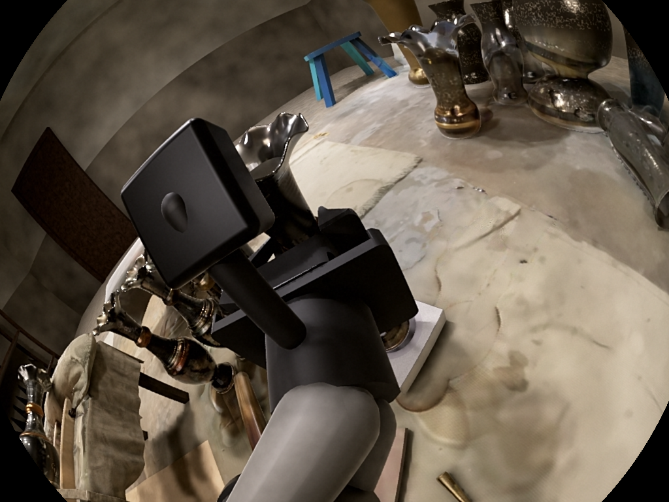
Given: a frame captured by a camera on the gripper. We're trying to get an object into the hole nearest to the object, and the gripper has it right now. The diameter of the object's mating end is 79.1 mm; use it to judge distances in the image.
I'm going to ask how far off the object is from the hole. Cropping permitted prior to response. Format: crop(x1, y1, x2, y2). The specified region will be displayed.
crop(280, 200, 500, 420)
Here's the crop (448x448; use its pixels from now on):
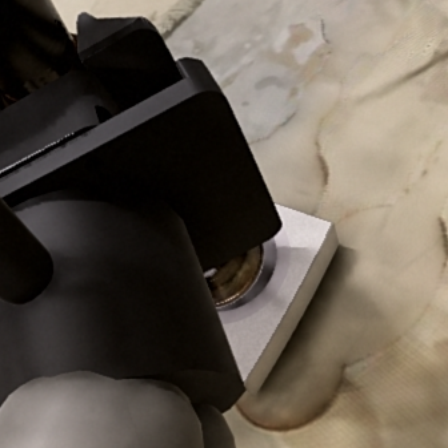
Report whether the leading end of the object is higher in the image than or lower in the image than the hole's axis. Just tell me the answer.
Lower
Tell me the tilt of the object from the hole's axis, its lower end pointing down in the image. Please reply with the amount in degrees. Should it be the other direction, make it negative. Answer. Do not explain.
-5
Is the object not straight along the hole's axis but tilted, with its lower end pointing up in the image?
Yes
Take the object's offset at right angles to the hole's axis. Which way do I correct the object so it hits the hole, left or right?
right
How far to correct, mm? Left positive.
-5 mm
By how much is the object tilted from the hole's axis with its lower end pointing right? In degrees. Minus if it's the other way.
-1
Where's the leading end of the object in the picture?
(211, 257)
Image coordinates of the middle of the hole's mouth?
(223, 259)
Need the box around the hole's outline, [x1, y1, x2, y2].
[172, 211, 276, 311]
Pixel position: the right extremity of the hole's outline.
(276, 245)
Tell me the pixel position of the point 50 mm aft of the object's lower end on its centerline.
(189, 233)
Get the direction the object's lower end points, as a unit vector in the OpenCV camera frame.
[0.44, 0.56, 0.70]
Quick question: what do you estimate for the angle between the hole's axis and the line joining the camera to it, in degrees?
29 deg
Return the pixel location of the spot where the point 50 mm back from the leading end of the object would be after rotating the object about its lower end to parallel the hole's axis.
(188, 228)
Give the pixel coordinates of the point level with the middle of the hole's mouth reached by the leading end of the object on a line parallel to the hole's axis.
(217, 264)
